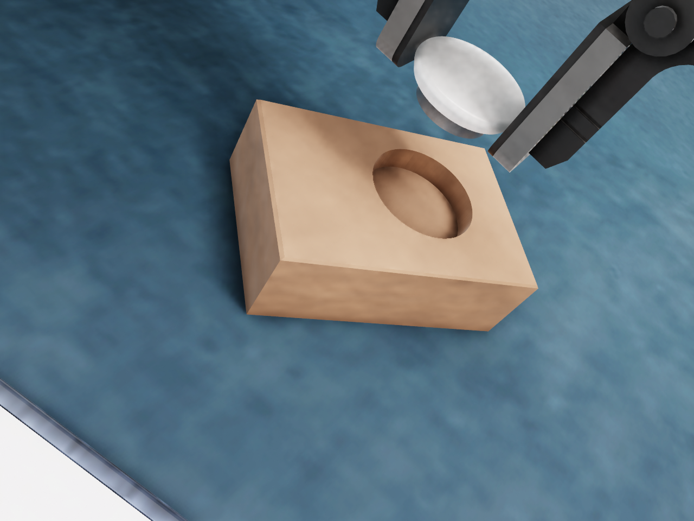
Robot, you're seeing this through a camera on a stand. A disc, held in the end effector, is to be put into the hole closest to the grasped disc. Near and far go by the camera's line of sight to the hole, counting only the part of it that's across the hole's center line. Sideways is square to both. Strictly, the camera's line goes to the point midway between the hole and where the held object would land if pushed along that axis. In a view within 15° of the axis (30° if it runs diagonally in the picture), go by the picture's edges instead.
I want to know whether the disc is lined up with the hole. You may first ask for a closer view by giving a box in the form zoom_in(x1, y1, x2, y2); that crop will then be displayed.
zoom_in(270, 0, 550, 280)
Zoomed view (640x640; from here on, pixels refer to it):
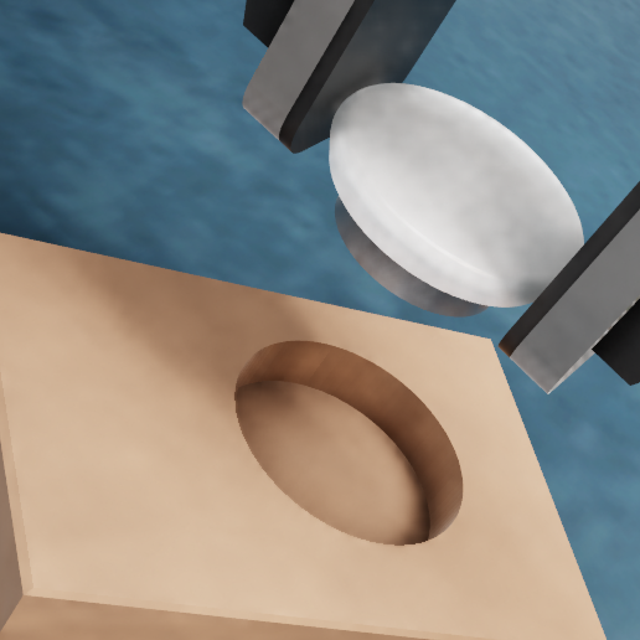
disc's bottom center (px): (417, 246)
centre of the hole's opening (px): (351, 439)
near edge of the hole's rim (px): (301, 507)
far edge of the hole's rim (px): (396, 378)
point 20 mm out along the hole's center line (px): (446, 318)
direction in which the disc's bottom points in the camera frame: [-0.41, 0.56, 0.72]
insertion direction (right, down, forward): [-0.42, 0.56, 0.72]
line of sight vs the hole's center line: 53°
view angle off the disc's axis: 59°
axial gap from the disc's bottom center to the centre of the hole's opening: 25.2 mm
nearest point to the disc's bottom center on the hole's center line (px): (474, 283)
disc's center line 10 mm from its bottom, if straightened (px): (471, 172)
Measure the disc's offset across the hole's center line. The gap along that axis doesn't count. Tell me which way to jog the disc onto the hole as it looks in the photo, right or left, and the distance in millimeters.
Right, 7.0 millimeters
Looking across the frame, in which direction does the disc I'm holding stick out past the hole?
To the left.
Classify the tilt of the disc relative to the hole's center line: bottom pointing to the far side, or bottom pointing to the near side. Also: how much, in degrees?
1° to the far side
